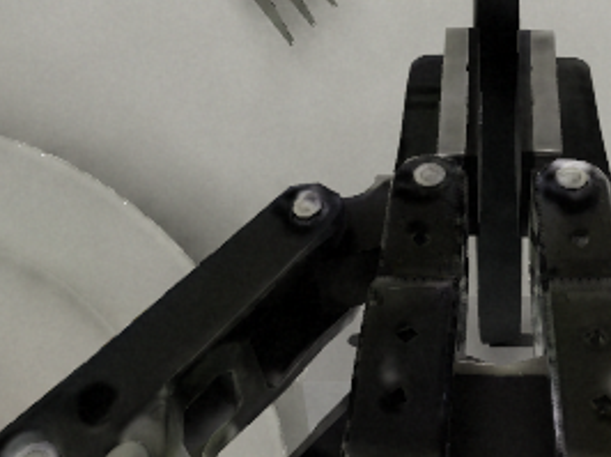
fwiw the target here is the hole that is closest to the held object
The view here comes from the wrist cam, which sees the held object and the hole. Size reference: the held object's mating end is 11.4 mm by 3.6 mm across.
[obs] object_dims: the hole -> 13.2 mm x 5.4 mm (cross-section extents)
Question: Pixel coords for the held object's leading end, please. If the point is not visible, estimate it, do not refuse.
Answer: (499, 337)
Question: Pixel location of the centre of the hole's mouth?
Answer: (514, 340)
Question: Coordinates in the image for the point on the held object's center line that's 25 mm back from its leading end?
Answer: (499, 272)
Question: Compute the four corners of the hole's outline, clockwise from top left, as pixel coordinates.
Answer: (489, 333), (538, 333), (539, 347), (489, 347)
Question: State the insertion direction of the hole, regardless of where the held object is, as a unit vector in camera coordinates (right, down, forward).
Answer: [0.02, 0.91, 0.41]
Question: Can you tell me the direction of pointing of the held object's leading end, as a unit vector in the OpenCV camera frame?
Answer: [0.03, 0.82, 0.57]
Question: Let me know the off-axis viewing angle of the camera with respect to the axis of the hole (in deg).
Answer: 49.1
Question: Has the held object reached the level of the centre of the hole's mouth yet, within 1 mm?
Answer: Yes
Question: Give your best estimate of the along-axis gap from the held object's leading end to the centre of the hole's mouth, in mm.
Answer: 0
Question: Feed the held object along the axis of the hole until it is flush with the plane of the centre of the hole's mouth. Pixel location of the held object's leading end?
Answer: (499, 339)
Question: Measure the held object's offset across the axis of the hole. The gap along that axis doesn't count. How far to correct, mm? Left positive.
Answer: -4 mm
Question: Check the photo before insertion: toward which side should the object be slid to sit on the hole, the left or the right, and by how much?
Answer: The right, 4 mm
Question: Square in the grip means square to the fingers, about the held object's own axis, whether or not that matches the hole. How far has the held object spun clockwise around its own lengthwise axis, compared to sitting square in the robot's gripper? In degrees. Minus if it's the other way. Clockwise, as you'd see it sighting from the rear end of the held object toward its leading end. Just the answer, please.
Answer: -11.6
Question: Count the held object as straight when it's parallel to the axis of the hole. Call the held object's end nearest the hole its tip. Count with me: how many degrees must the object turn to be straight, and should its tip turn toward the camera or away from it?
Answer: 10.3 degrees, toward the camera.
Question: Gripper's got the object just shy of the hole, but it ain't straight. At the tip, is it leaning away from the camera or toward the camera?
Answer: Away
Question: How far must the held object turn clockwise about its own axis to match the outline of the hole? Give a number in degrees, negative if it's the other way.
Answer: 12.0
